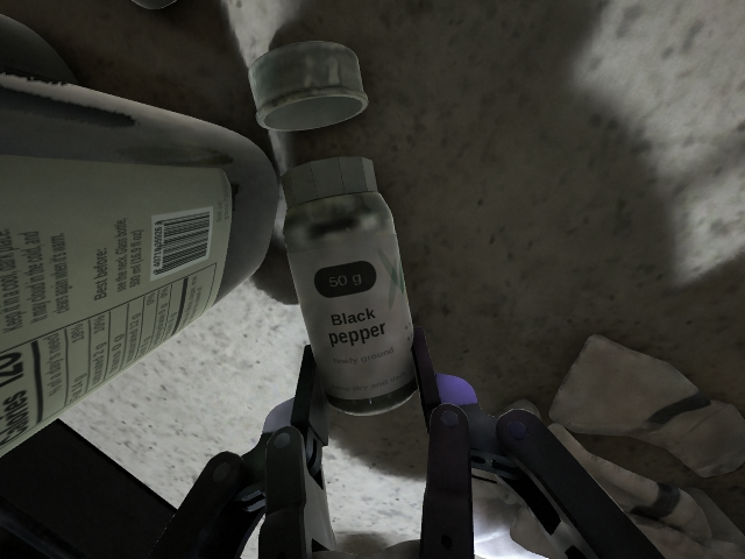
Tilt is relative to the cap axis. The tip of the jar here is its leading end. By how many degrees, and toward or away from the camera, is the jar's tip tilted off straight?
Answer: 7 degrees, away from the camera.
